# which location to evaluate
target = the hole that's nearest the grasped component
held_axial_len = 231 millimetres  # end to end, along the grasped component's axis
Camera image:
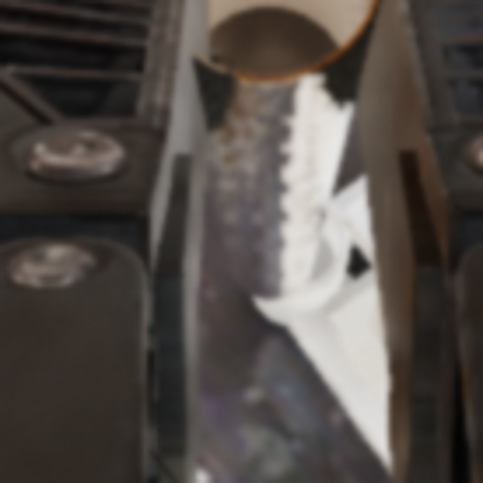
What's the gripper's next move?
Swing the grasped component's top 4° up in the image, pivoting on its leading end. Shift the grasped component 5.0 mm right and 3.9 mm up in the image. Then guide it straight in.
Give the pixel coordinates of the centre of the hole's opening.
(297,242)
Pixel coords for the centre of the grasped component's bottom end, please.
(271,259)
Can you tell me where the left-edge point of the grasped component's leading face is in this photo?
(230,259)
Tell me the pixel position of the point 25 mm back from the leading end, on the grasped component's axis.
(271,247)
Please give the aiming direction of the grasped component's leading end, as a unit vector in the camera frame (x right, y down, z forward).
[-0.01, 0.13, 0.99]
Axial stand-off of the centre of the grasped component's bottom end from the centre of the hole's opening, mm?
Hard to tell when looking along the axis: probably 0 to 12 mm. A look from the side would help.
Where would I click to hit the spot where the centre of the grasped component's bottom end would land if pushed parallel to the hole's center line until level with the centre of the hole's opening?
(271,262)
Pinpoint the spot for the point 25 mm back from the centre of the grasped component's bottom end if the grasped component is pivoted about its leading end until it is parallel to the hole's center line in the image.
(271,237)
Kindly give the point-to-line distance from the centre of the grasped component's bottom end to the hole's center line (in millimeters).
6.3
